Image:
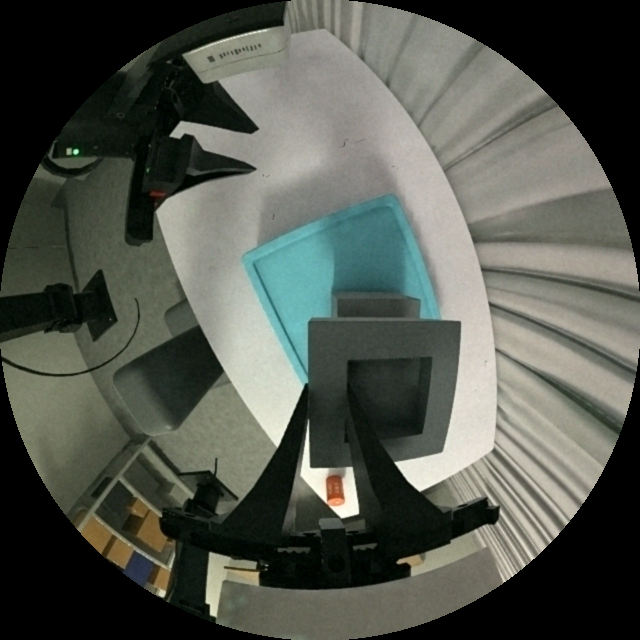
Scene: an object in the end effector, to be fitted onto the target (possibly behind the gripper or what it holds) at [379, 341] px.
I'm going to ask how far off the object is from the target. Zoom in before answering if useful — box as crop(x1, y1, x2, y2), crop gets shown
crop(210, 270, 450, 510)
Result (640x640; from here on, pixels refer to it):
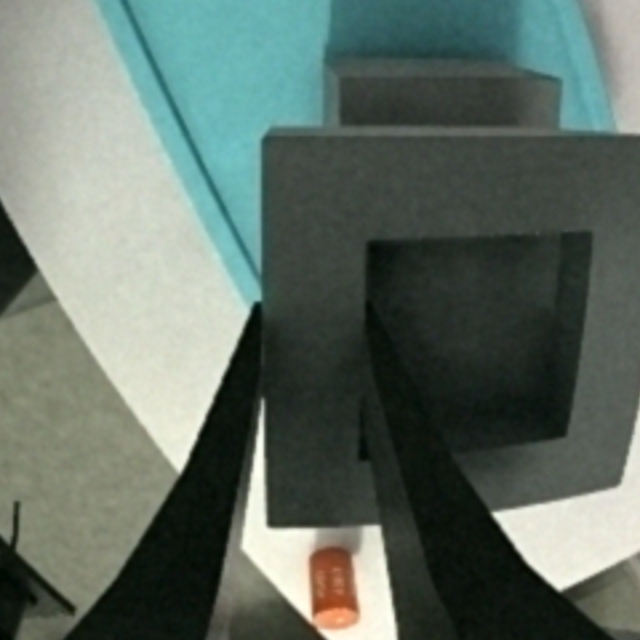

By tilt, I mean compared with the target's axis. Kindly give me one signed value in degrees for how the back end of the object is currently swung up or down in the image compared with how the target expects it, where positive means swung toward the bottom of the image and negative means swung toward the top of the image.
-10°

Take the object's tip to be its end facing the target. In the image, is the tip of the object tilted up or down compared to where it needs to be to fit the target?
down

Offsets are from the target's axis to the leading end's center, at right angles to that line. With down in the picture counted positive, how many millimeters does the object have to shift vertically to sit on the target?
-12.8 mm

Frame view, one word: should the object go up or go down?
up

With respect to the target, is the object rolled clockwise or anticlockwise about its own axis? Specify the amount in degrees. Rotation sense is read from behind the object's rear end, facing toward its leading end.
1° clockwise

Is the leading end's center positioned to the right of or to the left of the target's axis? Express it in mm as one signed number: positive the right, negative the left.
-26.2

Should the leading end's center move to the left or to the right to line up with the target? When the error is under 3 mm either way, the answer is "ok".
Right
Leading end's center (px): (403, 260)
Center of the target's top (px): (452, 191)
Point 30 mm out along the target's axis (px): (476, 217)
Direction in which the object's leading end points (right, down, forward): [-0.02, -0.03, 1.00]
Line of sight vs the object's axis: 19°

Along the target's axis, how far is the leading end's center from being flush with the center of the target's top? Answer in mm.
Hard to tell from this far: roughly 29 to 53 mm. A closer look would help.
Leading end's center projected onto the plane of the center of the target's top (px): (385, 224)
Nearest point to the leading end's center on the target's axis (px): (480, 222)
